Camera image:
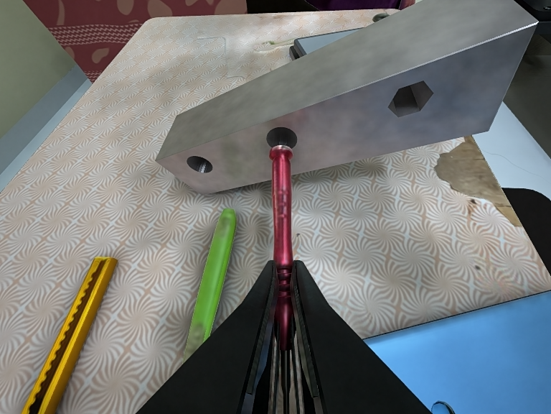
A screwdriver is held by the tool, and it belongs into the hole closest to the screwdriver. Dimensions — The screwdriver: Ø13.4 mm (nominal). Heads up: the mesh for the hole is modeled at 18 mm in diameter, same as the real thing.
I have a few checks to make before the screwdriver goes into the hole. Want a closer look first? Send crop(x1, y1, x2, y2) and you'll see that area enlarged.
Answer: crop(220, 120, 340, 240)
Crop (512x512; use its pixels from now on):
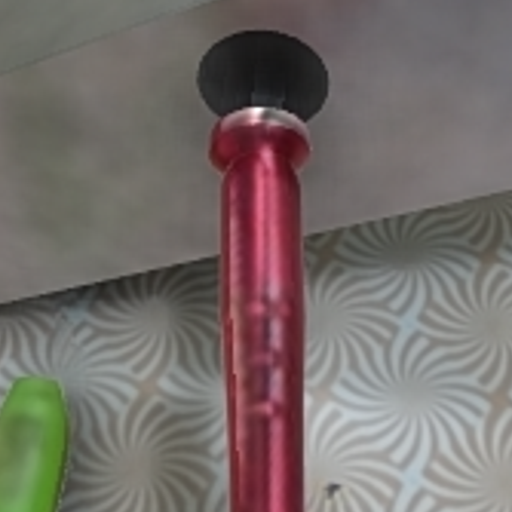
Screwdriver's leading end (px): (259, 134)
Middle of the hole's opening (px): (262, 84)
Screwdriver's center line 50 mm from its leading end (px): (266, 495)
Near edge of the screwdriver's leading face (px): (263, 100)
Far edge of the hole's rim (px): (258, 132)
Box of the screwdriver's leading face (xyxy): [209, 100, 309, 164]
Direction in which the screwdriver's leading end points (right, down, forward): [-0.01, -0.92, 0.40]
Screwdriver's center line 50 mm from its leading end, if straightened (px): (223, 478)
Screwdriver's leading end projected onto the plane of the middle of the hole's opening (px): (263, 95)
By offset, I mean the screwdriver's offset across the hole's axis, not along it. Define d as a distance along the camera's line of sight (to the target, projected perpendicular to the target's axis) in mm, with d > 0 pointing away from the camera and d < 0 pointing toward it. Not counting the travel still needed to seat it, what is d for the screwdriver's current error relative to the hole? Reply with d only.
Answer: 2.0
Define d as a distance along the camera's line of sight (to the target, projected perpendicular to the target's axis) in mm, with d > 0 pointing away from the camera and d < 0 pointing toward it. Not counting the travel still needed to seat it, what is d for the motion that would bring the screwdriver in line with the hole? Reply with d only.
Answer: -2.0
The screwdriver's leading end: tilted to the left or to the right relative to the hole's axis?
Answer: Left
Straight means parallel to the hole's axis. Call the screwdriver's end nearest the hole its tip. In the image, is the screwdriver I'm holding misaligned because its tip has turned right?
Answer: No
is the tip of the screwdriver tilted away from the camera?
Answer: no
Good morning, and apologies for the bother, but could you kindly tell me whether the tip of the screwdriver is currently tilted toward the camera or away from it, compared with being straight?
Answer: Toward
